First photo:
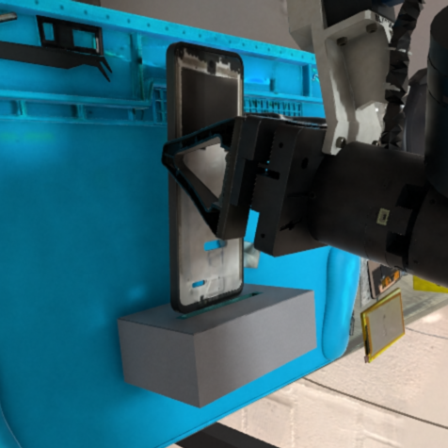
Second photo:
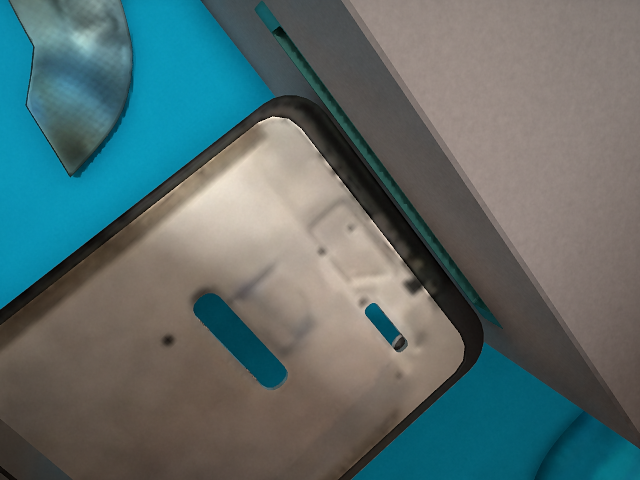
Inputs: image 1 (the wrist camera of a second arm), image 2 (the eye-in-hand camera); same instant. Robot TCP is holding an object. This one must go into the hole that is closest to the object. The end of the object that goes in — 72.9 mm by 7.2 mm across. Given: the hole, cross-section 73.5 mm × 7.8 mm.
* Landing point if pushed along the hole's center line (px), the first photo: x=210, y=306
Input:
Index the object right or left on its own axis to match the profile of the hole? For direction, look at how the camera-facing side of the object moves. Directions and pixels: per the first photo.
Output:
Left
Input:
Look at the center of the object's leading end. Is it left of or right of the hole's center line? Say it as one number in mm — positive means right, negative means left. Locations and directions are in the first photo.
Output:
-9.0
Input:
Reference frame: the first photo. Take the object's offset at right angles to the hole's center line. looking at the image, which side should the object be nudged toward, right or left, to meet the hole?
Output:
right
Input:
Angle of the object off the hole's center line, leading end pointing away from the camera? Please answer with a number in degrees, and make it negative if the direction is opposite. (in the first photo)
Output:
+1
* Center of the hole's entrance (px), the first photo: x=222, y=304
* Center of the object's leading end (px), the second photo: x=400, y=219
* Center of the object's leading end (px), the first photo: x=209, y=304
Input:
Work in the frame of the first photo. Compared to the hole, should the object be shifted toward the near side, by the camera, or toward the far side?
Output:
Toward the far side, 3.5 mm.
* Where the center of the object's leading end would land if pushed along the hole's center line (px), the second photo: x=406, y=214
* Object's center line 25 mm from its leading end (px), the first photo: x=209, y=269
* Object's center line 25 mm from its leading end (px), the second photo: x=313, y=296
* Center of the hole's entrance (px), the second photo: x=390, y=185
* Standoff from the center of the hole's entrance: 1.6 mm
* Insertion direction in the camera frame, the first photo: [0.08, 0.98, 0.17]
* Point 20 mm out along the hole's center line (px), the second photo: x=316, y=250
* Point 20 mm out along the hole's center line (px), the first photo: x=220, y=276
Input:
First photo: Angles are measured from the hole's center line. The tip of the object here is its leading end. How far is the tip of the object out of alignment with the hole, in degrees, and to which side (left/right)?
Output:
4 degrees, left
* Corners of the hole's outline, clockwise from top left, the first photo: x=180, y=316, x=251, y=292, x=259, y=293, x=188, y=317
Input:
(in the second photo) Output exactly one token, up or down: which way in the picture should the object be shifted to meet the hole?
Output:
up
